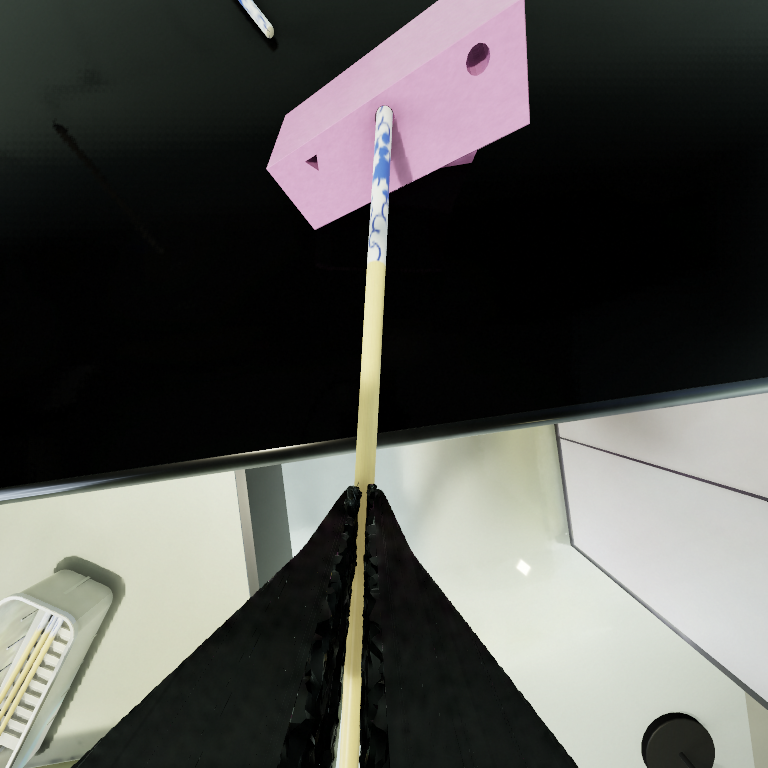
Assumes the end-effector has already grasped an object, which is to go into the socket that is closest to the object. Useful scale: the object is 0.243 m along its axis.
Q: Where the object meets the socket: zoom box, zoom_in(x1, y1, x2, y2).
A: zoom_in(330, 60, 430, 160)
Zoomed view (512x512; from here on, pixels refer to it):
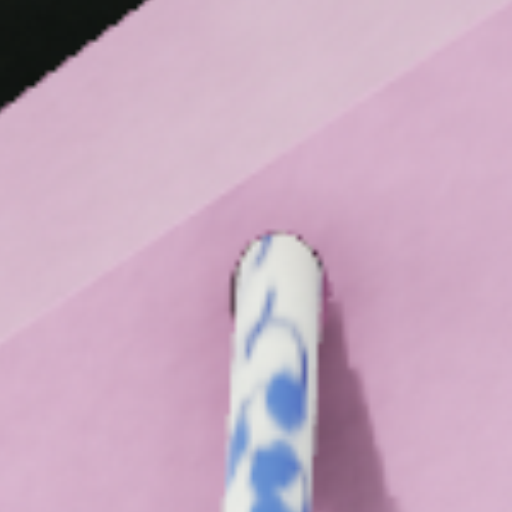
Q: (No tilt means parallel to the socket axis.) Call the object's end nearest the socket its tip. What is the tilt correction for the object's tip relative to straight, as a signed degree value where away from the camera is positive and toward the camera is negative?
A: +13°
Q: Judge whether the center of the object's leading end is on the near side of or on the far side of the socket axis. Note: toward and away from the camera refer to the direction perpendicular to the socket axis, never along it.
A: near side
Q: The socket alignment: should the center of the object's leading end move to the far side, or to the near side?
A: far side
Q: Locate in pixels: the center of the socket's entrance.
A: (279, 297)
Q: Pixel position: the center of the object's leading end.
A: (280, 274)
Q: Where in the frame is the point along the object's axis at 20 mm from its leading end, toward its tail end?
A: (269, 463)
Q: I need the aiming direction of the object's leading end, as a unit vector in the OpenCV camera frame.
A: [0.04, -0.98, 0.21]
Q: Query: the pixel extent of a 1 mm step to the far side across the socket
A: 14.5
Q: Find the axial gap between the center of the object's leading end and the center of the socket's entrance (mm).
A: 0.7 mm
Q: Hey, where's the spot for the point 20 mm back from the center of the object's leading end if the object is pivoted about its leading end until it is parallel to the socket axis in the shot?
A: (270, 402)
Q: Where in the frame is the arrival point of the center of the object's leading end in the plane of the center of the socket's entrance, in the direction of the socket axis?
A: (280, 269)
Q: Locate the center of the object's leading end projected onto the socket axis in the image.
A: (279, 301)
